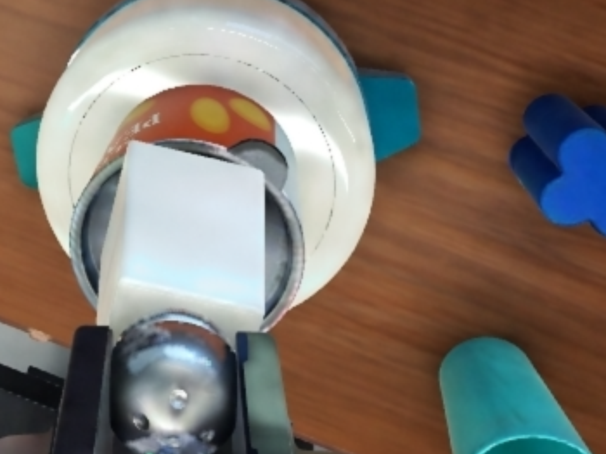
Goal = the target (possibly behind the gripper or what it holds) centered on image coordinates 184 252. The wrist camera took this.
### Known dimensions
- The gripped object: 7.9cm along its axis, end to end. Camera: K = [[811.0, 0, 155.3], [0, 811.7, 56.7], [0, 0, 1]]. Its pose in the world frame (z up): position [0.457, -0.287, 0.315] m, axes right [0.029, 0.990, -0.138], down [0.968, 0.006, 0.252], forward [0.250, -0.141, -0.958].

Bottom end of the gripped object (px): [181, 213]
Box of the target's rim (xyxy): [81, 154, 290, 345]
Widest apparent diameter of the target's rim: 213 px
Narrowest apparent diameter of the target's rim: 189 px
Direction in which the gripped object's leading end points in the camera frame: [0.05, -0.27, 0.96]
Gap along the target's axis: 7.1 mm
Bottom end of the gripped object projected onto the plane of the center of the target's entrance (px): [184, 202]
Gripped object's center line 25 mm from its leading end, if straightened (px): [169, 261]

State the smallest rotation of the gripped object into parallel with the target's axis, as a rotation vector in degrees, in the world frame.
[5, -1, 0]

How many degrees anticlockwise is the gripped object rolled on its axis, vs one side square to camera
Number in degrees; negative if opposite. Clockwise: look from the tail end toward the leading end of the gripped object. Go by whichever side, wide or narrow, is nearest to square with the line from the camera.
-11

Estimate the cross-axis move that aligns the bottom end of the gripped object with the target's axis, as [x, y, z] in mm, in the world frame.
[14.9, -0.2, 0.0]

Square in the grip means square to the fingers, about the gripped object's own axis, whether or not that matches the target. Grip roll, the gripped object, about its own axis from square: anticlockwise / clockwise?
Clockwise

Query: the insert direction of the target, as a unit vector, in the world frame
[0.00, 0.00, -1.00]

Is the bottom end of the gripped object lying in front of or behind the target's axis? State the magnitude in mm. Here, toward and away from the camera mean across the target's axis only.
14.5 mm in front

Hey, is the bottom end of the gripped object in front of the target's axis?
Yes

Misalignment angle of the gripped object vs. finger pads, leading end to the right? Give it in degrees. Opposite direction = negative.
1

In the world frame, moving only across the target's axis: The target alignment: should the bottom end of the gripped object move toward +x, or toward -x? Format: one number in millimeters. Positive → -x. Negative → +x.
-14.9

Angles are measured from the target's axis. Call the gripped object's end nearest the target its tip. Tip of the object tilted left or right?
Left

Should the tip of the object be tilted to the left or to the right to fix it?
The tip should be tilted to the right.

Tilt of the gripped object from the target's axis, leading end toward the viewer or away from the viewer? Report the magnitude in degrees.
0°
